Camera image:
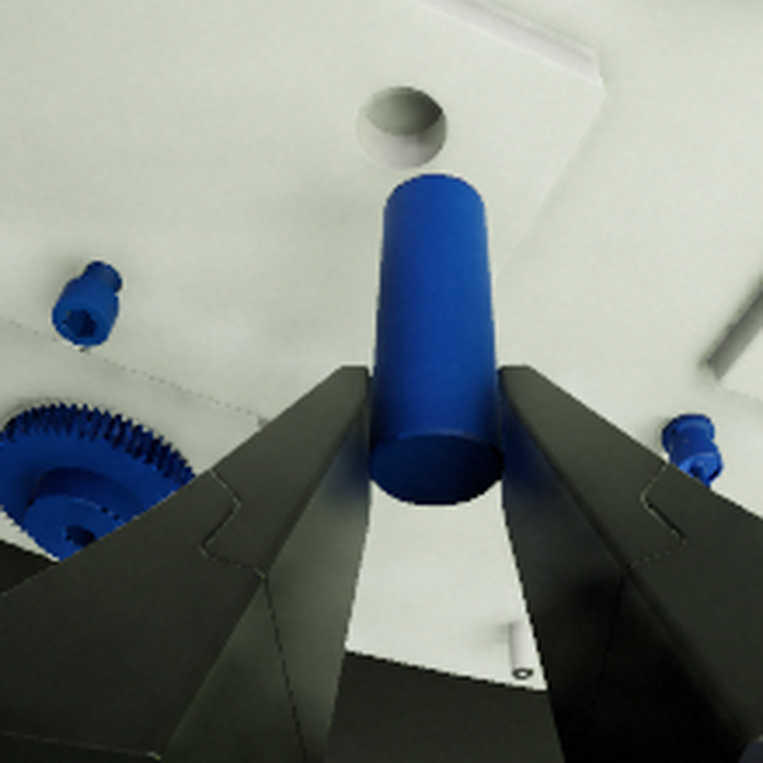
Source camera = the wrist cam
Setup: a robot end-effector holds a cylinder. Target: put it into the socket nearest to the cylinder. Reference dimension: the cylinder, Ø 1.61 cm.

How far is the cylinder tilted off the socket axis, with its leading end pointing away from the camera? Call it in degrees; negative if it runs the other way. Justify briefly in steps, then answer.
Leading end at (434, 212)
30 mm back along its center line: (435, 353)
If it were straight, that would be at (435, 335)
The difference has a component of 19.5 px away from the camera
At about 5.81 px/mm, that's 19.5 / 5.81 = 3.4 mm
Its tail end leans asin(3.4 / 30) = 7° that way, so its leading end points towards the camera
Answer: -7

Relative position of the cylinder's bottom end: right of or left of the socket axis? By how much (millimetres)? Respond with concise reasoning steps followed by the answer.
Leading end at (434, 212), socket at (400, 129)
Gap along the axis ≈ 26.3 mm
Pushed straight in, it lands at (434, 136)
Its miss has a component of 34.1 px right
Scale that way ≈ 5.49 px/mm
Offset = 34.1 / 5.49 = 6.2 mm
Answer: 6.2 mm right
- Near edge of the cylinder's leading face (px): (436, 171)
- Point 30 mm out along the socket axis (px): (394, 217)
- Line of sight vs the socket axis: 27 deg
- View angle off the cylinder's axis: 38 deg
